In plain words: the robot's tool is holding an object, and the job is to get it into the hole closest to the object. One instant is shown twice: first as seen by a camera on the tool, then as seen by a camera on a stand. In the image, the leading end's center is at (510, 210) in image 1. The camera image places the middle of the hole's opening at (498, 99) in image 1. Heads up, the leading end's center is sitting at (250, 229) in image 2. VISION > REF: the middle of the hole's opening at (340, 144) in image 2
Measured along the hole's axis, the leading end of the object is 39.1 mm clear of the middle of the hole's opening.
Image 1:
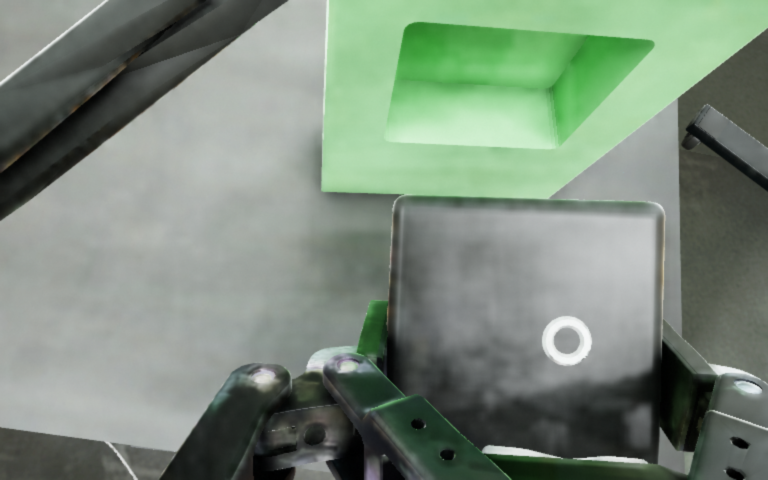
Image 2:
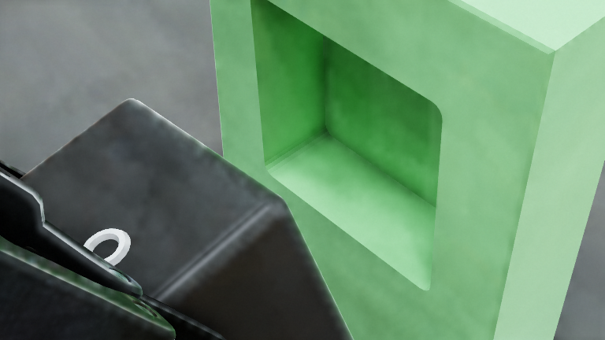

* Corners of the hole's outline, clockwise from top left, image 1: (407, 20), (669, 41), (555, 149), (376, 141)
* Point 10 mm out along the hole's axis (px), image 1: (500, 125)
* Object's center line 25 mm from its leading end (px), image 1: (508, 284)
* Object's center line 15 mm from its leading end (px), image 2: (210, 263)
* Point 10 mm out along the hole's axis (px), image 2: (316, 160)
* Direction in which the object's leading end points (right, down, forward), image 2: [0.73, -0.61, 0.31]
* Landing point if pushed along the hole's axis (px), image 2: (348, 162)
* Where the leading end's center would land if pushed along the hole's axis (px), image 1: (502, 107)

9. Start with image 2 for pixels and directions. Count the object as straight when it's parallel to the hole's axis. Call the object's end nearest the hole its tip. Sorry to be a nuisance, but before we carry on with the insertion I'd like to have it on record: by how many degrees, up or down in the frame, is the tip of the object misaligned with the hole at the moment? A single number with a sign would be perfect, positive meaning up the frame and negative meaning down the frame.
+6.2°

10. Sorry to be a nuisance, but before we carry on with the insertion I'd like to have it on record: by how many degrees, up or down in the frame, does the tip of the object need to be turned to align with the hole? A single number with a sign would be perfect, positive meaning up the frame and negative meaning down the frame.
-6.2°

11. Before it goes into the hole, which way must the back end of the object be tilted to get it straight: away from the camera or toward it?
The back end must be tilted 11.0° toward the camera.

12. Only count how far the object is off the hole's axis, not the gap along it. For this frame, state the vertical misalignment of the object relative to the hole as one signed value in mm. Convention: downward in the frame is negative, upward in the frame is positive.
-5.8 mm

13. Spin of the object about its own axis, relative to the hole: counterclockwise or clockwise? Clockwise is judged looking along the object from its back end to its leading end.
Counterclockwise

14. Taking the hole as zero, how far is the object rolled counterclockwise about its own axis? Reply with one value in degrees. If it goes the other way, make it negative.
11.2

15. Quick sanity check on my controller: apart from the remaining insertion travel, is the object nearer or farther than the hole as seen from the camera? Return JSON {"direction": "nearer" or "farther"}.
{"direction": "farther"}

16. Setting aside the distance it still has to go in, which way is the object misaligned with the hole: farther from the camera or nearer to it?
Farther

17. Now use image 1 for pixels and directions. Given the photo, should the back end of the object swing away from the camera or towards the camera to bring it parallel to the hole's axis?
Towards

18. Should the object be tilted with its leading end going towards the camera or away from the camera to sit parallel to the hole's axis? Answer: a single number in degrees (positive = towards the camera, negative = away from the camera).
-11.1
